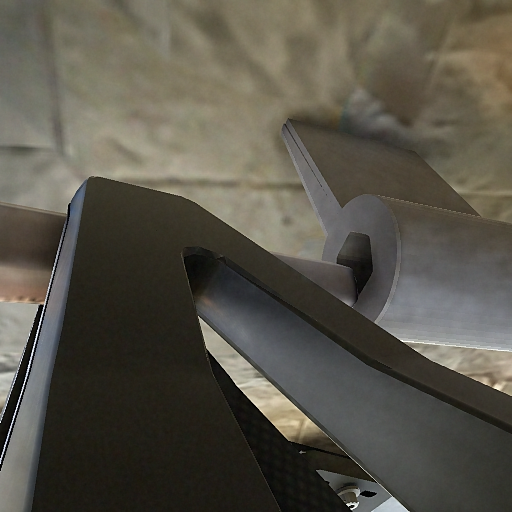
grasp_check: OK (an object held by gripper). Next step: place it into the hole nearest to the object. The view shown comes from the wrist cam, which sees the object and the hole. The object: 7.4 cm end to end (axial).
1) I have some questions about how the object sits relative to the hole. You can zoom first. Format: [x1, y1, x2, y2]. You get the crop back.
[250, 190, 460, 400]
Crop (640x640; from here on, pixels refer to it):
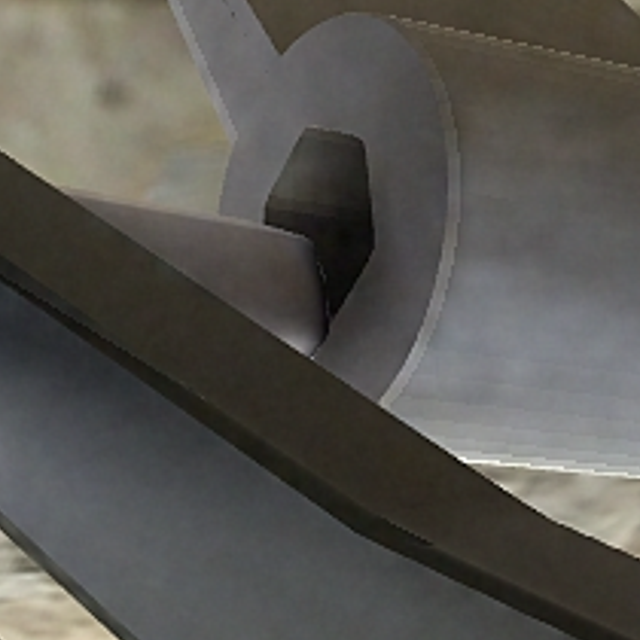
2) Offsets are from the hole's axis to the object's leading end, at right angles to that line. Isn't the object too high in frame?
No
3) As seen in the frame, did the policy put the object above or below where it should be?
Below
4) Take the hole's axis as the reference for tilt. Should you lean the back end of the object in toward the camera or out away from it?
away
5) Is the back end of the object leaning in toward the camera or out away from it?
toward
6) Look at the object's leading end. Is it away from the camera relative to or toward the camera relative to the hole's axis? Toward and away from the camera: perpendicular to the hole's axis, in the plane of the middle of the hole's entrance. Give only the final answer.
Toward
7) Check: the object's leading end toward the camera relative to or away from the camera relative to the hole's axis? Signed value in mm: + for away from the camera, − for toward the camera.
-2.0
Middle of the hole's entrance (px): (315, 226)
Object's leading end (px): (265, 308)
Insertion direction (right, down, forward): [0.93, 0.14, 0.33]
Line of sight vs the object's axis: 37.7 degrees
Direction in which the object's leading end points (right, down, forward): [0.73, 0.12, 0.67]
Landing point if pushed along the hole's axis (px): (319, 315)
